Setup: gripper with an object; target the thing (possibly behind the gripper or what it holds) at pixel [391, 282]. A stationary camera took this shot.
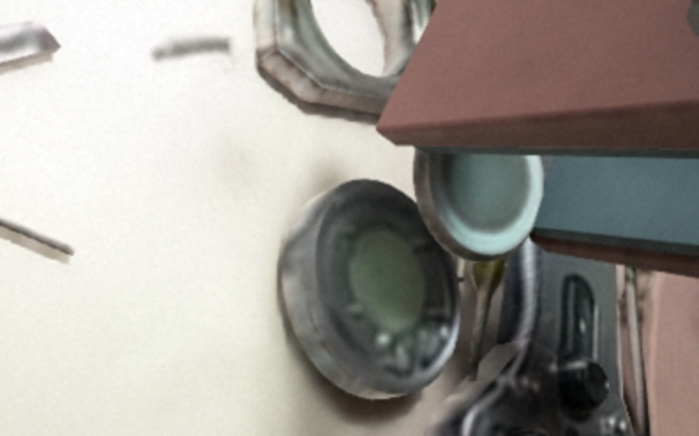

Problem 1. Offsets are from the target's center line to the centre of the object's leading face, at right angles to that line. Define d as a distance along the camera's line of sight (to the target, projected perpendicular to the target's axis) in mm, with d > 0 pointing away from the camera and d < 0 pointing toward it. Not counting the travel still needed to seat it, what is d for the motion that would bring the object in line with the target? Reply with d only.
-8.2
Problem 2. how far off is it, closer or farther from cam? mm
farther, 8.2 mm
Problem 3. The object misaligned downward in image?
No
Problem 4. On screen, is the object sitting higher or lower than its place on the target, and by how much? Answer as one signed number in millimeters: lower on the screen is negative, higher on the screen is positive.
+9.9 mm
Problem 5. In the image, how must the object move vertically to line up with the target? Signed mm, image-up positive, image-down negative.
-9.9 mm
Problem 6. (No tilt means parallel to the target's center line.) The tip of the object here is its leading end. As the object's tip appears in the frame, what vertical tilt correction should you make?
Tip tilted down
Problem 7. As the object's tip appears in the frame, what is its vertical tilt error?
Tip tilted up
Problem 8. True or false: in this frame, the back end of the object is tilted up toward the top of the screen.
False
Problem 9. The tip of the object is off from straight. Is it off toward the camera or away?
away
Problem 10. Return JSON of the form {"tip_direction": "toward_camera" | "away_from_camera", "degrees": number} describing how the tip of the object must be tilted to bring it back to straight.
{"tip_direction": "toward_camera", "degrees": 8}
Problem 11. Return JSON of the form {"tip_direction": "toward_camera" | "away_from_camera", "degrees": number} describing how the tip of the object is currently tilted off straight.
{"tip_direction": "away_from_camera", "degrees": 8}
